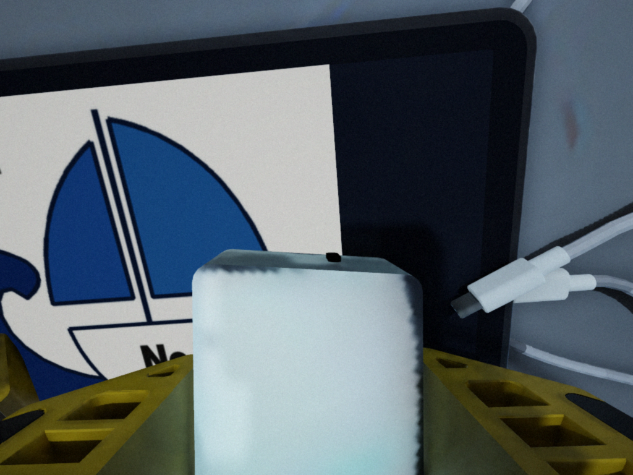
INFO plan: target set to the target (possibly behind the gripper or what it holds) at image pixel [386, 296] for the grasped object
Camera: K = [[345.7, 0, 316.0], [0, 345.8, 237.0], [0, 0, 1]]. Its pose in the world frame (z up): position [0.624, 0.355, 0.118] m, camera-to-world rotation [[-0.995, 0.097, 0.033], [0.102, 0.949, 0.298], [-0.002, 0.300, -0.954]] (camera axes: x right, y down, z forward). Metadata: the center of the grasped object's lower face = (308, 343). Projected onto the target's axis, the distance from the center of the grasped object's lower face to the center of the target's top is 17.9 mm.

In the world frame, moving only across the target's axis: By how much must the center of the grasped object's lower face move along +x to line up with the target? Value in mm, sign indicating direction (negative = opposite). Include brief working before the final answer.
Move right ≈ 26.4 mm, along [-1.00, -0.08, 0.00]
Move farther from the camera ≈ -1.5 mm, along [-0.08, 1.00, 0.00]
x: 26.4 × -1.0 + -1.5 × -0.08 = -26.3 mm
So: -26.3
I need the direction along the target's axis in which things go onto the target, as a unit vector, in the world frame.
[0.00, 0.00, -1.00]
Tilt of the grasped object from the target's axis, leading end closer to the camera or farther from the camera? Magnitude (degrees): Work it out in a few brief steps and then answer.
Leading end at (308, 343)
20 mm back along its center line: (312, 378)
If it were straight, that would be at (306, 394)
The difference has a component of 13.5 px closer to the camera
At about 3.55 px/mm, that's 13.5 / 3.55 = 3.8 mm
Its rear end leans asin(3.8 / 20) = 11° that way, so its leading end points farther from the camera
So: Farther, 11°
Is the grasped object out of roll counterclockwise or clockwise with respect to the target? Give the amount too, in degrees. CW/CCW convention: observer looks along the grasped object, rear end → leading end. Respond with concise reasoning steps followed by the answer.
Across its leading end, its midline runs from (217, 345) to (395, 342)
Matched to the target, that would run from (217, 356) to (395, 332)
So it's rolled about 7° clockwise
So: Clockwise, 7°
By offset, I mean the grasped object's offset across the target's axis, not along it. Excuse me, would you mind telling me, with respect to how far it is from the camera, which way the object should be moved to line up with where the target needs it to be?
Nearer the camera
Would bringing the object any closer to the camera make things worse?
No
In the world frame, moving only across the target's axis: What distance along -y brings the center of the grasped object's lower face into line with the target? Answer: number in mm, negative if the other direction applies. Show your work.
Move right ≈ 26.4 mm, along [-1.00, -0.08, 0.00]
Move farther from the camera ≈ -1.5 mm, along [-0.08, 1.00, 0.00]
y: 26.4 × -0.08 + -1.5 × 1.0 = -3.6 mm
So: 3.6
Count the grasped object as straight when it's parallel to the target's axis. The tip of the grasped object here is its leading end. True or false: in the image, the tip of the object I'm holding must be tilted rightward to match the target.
True
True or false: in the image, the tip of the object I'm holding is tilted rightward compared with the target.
False
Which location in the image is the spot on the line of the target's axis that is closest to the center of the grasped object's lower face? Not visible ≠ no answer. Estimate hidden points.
(398, 325)
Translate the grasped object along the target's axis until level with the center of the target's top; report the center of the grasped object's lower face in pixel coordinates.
(309, 312)
